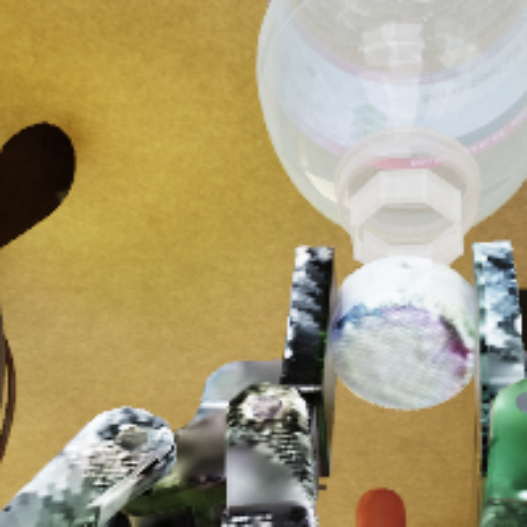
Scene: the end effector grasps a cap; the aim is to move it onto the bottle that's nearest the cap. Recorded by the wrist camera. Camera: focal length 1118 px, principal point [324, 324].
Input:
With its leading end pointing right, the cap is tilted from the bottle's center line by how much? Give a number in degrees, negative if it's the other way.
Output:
+1
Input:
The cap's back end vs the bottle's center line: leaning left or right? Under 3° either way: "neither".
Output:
neither
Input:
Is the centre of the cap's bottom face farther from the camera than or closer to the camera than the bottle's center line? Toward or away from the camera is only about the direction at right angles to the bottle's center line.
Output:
Farther
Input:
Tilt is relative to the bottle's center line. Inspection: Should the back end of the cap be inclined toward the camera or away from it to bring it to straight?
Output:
The back end should be inclined 10° away from the camera.
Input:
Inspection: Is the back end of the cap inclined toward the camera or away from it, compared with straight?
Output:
The back end is inclined 10° toward the camera.
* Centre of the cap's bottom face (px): [405, 318]
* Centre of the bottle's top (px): [407, 239]
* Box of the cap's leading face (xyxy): [330, 255, 481, 375]
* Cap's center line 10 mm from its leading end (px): [404, 353]
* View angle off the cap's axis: 37°
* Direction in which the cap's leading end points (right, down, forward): [0.07, -0.60, 0.79]
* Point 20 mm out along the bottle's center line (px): [406, 318]
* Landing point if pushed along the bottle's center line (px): [405, 263]
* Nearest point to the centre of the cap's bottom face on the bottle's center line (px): [406, 294]
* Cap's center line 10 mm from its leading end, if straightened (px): [405, 360]
